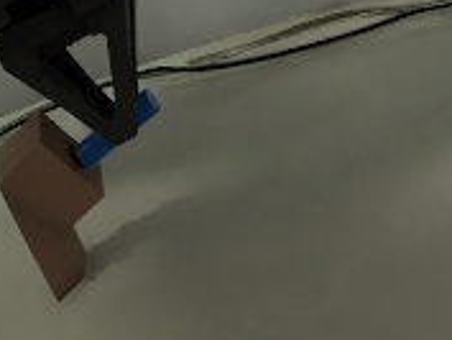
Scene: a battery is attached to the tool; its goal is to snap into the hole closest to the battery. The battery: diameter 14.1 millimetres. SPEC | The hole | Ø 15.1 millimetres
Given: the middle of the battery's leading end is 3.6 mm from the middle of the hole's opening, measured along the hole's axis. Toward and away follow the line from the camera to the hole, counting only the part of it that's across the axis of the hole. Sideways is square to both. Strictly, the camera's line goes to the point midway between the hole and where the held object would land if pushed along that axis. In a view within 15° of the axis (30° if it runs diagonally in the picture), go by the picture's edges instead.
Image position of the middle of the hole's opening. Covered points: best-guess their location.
[76, 156]

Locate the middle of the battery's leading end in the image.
[82, 158]

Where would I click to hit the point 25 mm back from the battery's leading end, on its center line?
[117, 128]

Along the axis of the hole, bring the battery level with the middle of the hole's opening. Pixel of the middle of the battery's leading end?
[78, 162]

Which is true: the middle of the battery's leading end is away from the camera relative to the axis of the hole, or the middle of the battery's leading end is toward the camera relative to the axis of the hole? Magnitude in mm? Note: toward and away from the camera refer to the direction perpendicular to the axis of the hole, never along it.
Hard to tell from this view: probably between 15.0 mm toward and 0.0 mm. I'd look again from closer, or from another side.

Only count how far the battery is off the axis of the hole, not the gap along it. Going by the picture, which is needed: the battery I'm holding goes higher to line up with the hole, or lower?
higher
